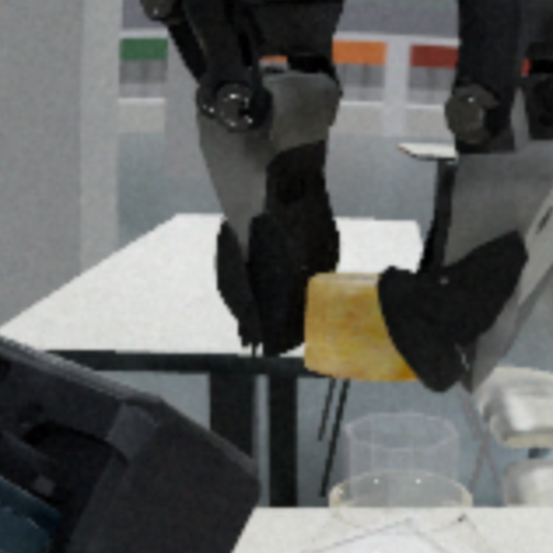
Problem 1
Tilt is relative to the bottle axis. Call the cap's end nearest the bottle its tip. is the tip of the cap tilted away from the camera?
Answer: no
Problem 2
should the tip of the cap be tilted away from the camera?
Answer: yes
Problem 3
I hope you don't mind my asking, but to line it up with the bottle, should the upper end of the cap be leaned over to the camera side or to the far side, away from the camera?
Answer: Camera side
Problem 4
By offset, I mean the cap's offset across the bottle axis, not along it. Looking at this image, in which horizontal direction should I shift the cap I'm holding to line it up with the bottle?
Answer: To the right.
